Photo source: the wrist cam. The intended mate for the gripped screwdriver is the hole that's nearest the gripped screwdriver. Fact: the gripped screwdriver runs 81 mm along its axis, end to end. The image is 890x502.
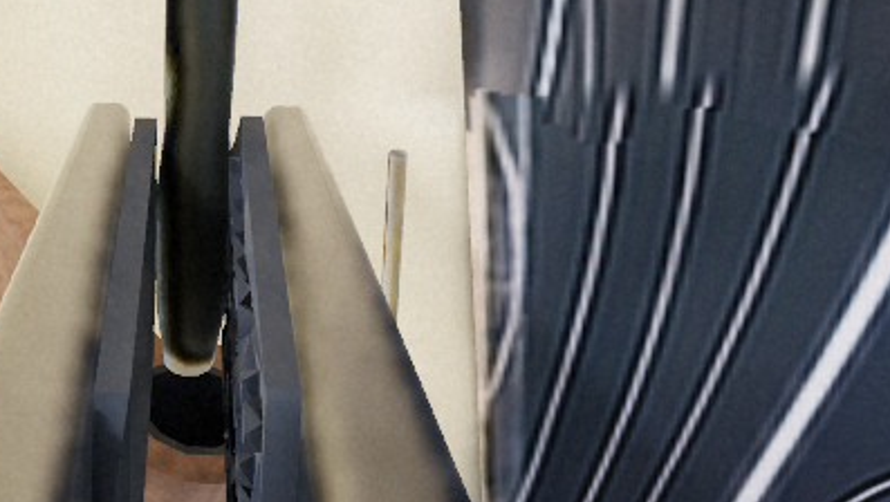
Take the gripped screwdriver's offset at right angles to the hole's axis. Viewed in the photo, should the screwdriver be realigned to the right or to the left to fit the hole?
Right

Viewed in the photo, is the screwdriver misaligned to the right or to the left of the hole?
Left

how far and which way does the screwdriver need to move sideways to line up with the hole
2.0 mm right

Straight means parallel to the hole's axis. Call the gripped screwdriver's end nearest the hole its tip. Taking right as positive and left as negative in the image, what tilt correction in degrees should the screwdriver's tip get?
-10°

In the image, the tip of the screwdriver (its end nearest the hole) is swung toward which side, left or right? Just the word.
right

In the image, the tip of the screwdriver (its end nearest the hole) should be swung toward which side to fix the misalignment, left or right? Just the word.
left
